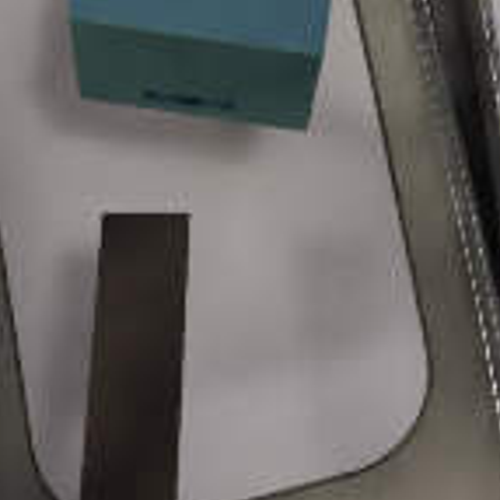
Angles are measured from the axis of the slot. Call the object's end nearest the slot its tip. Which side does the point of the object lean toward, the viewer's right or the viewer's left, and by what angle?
The viewer's left, 6°
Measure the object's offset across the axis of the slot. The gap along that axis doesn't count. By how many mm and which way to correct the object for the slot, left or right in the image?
3.0 mm right
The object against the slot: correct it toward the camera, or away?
away
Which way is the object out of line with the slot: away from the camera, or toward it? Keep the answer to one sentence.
It is out of line toward the camera.
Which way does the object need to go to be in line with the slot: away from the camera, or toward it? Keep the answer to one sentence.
It needs to go away from the camera.
